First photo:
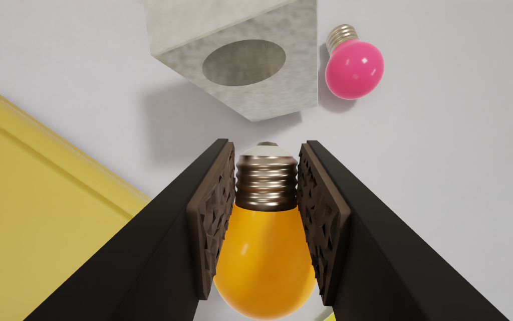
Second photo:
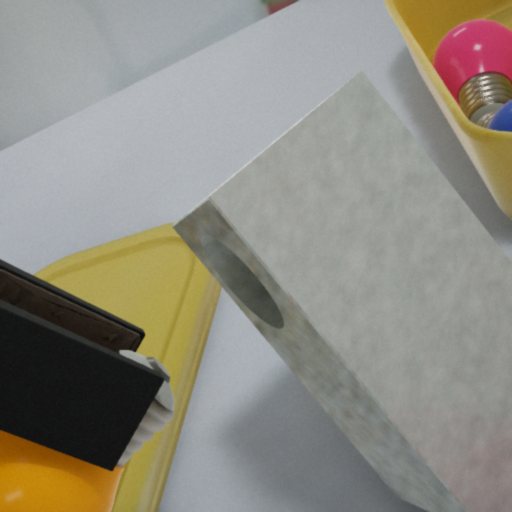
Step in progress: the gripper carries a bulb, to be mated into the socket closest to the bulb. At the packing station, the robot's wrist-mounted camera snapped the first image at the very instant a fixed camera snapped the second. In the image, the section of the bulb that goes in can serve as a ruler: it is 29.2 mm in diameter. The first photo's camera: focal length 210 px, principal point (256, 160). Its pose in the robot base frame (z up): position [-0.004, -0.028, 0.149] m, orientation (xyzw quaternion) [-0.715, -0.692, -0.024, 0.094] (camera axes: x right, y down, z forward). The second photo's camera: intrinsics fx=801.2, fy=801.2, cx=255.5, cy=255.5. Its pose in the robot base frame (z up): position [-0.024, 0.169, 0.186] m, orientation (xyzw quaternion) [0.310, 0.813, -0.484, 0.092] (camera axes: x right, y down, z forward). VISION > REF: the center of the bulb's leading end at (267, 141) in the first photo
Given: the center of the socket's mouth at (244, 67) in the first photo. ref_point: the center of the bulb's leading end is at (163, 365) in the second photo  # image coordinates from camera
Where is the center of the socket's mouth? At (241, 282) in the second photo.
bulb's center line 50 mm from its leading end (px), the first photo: (264, 264)
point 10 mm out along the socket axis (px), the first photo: (248, 90)
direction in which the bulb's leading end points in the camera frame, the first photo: [0.02, -1.00, -0.02]
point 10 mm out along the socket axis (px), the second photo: (214, 305)
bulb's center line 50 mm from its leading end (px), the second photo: (19, 494)
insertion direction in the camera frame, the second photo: [0.73, -0.63, 0.26]
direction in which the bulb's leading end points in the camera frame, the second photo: [0.74, -0.67, 0.05]
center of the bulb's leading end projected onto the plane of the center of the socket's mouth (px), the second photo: (250, 288)
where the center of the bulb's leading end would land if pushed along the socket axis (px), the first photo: (254, 67)

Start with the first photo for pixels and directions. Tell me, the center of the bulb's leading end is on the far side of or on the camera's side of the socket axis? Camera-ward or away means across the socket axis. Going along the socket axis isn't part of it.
far side

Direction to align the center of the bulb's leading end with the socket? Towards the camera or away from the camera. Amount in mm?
towards, 1.6 mm

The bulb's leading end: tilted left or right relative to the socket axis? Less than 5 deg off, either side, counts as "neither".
right

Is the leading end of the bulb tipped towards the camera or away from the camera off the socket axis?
towards

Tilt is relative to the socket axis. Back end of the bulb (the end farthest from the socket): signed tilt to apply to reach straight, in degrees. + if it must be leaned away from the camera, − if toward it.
-5°

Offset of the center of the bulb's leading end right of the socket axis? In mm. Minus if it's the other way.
3.8

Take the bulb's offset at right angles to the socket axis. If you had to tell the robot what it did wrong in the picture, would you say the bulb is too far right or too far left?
I'd say it's too far right.
